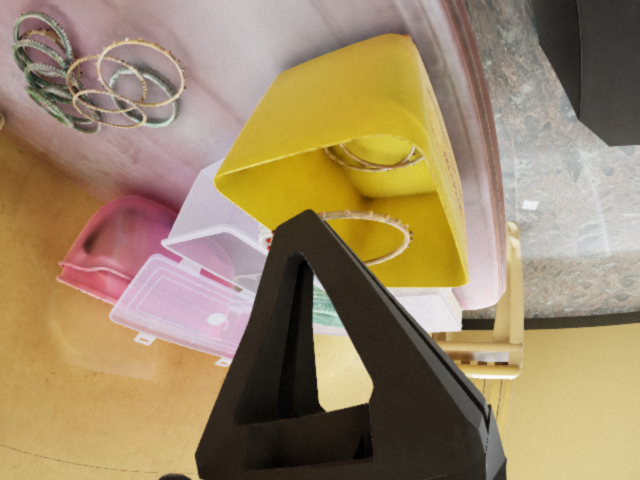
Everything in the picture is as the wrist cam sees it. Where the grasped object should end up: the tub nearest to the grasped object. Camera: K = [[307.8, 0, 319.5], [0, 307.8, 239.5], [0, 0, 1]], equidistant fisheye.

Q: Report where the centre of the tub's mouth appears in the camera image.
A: [365, 243]
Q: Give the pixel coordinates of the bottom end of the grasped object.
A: [340, 243]
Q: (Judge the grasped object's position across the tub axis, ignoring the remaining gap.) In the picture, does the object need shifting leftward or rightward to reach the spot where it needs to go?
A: It needs shifting rightward.
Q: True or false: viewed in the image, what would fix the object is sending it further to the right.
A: True
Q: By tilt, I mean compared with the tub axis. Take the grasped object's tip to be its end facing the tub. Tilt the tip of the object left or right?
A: Right
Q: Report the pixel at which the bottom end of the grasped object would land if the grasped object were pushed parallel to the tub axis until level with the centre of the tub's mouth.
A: [343, 225]
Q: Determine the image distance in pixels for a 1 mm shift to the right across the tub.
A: 2.2
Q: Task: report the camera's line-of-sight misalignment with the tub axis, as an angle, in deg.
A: 66
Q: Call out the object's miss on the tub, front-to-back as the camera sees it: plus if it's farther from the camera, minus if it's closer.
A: -14 mm
